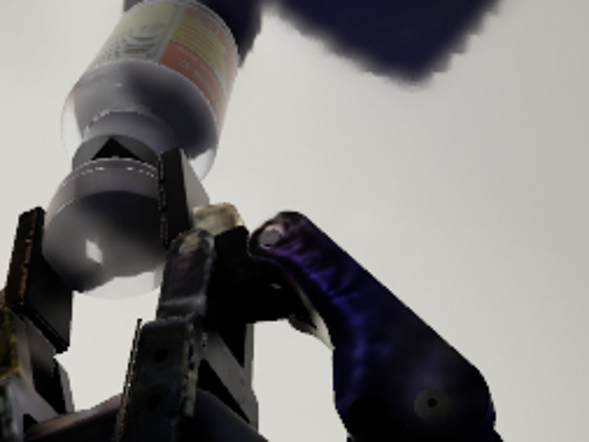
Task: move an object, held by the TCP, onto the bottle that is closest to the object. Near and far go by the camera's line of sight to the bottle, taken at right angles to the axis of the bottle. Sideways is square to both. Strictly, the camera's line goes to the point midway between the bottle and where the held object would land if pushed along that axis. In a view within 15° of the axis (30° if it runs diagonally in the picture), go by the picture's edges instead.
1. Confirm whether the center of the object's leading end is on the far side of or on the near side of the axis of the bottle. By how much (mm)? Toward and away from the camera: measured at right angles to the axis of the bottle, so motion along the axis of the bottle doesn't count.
3.9 mm to the near side

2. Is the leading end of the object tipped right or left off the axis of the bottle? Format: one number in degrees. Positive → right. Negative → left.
-14

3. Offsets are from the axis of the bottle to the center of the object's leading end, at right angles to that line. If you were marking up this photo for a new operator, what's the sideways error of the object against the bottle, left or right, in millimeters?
Right, 2.9 mm

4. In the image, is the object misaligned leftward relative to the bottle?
No
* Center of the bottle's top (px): (119, 176)
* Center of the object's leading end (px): (115, 209)
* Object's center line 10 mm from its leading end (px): (115, 232)
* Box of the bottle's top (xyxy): [70, 133, 168, 217]
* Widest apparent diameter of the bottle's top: 100 px
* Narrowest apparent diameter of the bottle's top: 78 px
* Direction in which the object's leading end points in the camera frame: [-0.08, -0.54, 0.83]
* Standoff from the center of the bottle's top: 19.5 mm
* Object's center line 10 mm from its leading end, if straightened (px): (106, 231)
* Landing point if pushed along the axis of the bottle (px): (132, 171)
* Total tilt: 15°
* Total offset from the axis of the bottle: 4.9 mm
